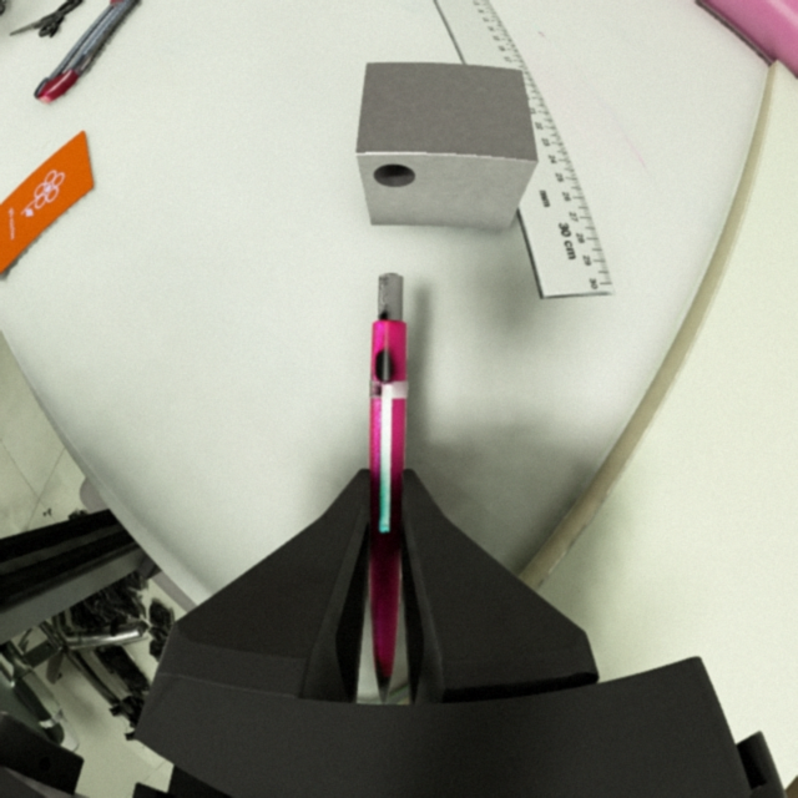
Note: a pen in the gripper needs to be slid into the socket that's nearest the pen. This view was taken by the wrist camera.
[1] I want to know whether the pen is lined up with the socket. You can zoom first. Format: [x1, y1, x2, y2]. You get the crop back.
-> [250, 110, 540, 400]
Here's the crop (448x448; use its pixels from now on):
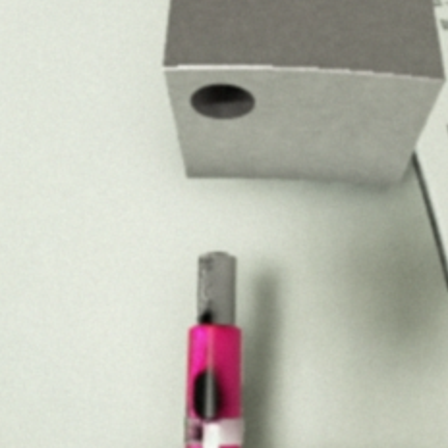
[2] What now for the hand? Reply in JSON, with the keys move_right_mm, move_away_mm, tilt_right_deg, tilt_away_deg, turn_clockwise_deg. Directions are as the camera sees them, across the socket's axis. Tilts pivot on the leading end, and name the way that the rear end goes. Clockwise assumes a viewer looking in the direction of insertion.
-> {"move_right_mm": -0.3, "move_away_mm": 2.3, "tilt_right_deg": -1, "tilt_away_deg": -8, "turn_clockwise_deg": 0}
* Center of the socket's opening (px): (222, 102)
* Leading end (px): (217, 255)
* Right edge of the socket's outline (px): (255, 103)
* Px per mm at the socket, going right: 5.1
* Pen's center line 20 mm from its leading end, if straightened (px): (213, 365)
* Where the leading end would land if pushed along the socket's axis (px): (224, 96)
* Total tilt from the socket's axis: 8°
